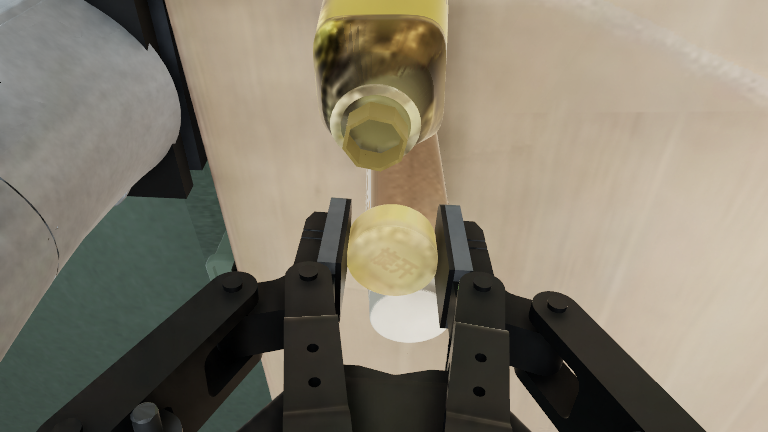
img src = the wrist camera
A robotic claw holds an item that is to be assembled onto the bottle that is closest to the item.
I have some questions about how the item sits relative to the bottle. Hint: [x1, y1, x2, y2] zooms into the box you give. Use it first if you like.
[290, 90, 510, 310]
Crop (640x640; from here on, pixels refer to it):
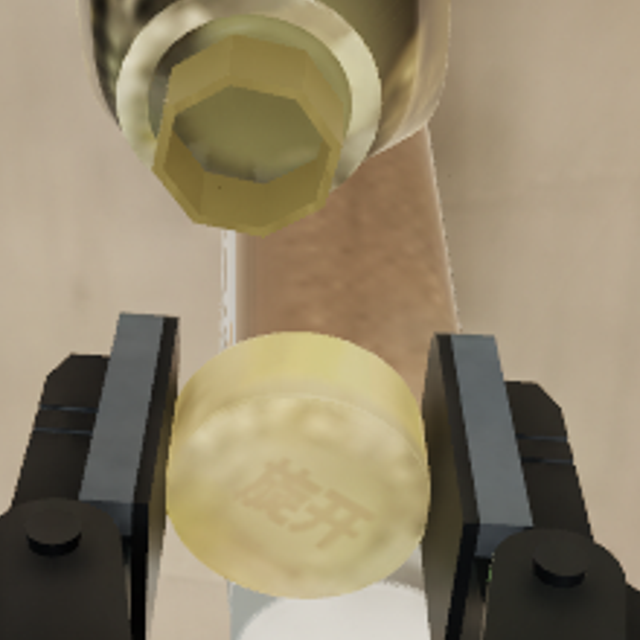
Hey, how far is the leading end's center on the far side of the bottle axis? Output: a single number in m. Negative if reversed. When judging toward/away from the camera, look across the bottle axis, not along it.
0.014
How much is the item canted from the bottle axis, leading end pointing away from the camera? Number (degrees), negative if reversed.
6
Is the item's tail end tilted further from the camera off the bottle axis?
no
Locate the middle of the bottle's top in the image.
[246, 159]
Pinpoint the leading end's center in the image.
[295, 432]
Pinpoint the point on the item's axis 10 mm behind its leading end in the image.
[293, 485]
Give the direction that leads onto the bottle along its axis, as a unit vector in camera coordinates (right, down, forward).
[0.04, -0.65, 0.76]
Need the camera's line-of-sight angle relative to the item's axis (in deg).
36°
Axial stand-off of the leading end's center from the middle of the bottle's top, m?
0.036 m
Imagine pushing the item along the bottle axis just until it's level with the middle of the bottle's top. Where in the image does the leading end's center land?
[304, 250]
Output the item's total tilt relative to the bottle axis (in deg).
6°
